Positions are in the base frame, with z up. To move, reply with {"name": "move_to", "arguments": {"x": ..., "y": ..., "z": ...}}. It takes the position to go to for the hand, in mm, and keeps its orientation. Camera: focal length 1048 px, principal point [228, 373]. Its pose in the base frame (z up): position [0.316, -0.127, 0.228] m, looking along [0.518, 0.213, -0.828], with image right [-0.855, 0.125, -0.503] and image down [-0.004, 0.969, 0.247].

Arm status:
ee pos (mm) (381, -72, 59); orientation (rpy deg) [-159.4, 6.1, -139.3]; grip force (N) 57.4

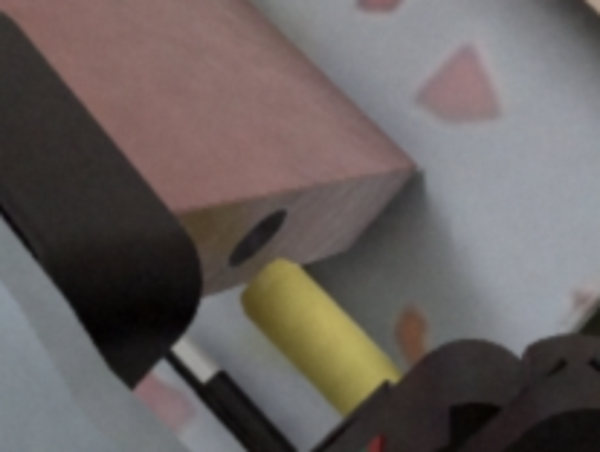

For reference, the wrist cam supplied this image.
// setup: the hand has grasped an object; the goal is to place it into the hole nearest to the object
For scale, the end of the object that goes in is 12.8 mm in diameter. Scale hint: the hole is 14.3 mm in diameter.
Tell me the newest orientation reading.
[-159.4, 6.1, -139.3]
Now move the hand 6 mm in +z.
{"name": "move_to", "arguments": {"x": 381, "y": -72, "z": 65}}
